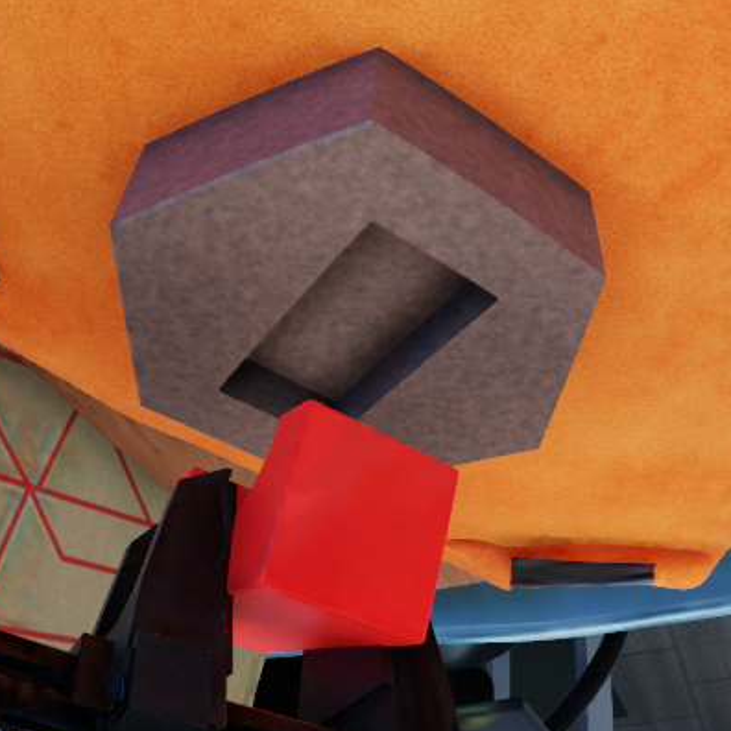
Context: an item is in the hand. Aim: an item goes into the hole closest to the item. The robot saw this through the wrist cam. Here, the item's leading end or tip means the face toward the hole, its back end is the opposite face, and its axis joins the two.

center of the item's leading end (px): (301, 472)
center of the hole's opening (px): (347, 346)
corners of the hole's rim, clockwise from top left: (371, 220), (499, 298), (329, 443), (217, 390)
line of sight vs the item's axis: 70°
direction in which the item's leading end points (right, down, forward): [0.23, -0.93, 0.28]
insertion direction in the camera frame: [0.09, -0.85, 0.51]
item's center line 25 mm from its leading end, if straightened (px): (285, 593)
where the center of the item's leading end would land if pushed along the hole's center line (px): (319, 349)
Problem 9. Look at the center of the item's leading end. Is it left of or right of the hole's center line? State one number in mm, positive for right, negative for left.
-5.7
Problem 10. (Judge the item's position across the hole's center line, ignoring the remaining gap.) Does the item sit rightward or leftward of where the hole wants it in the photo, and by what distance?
Leftward, 5.7 mm
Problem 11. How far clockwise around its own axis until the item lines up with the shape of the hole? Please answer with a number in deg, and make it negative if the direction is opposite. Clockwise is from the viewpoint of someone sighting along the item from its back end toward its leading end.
0
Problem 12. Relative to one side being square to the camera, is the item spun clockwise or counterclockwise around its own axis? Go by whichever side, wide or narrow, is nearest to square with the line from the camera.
clockwise
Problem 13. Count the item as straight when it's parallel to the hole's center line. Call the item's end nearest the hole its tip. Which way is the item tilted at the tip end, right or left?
Right
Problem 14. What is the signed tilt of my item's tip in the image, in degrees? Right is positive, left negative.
7°
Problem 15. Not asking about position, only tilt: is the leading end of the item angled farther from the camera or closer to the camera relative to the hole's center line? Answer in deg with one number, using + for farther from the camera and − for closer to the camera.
-15
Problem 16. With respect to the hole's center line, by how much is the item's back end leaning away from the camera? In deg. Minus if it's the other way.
15
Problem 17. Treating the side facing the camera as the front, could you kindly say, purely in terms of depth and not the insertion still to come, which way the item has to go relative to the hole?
Toward the front
